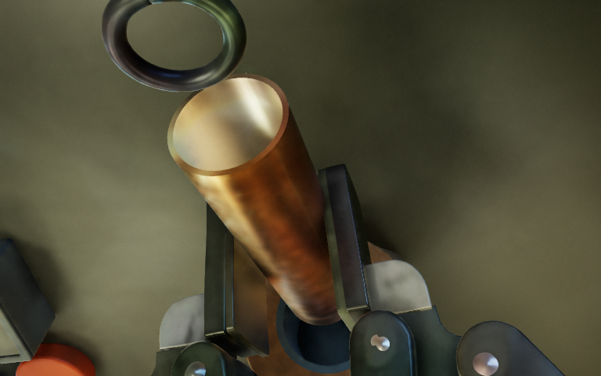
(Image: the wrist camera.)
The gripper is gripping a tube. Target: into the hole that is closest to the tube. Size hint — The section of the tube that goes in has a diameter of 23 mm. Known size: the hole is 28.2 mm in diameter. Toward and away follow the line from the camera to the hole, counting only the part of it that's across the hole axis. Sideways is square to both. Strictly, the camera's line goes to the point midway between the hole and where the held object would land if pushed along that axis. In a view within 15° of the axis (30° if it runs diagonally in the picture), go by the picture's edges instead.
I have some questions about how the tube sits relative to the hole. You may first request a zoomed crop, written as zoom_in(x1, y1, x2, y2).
zoom_in(130, 76, 430, 376)
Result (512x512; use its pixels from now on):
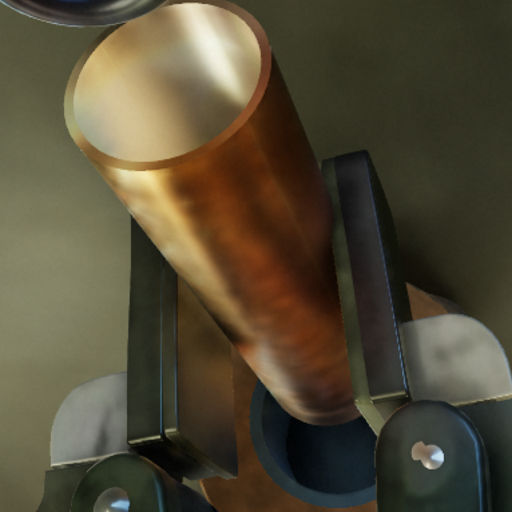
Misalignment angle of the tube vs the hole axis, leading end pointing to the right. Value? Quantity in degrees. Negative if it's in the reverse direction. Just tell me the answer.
0
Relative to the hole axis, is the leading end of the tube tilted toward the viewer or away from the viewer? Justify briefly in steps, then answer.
Leading end at (329, 362)
50 mm back along its center line: (252, 229)
If it were straight, that would be at (266, 249)
The difference has a component of 24.6 px away from the viewer
At about 6.58 px/mm, that's 24.6 / 6.58 = 3.7 mm
Its back end leans asin(3.7 / 50) = 4° that way, so its leading end points toward the viewer
Answer: toward
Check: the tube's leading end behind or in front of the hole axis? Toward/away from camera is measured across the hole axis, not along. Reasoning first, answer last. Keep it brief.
Leading end at (329, 362), hole at (337, 412)
Gap along the axis ≈ 4.7 mm
Pushed straight in, it lands at (333, 370)
Its miss has a component of 38.5 px away from the viewer
Scale that way ≈ 5.34 px/mm
Offset = 38.5 / 5.34 = 7.2 mm
Answer: behind
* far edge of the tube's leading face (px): (299, 313)
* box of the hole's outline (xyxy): [261, 337, 416, 494]
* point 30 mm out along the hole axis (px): (306, 362)
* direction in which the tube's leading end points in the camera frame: [0.24, 0.51, 0.82]
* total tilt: 4°
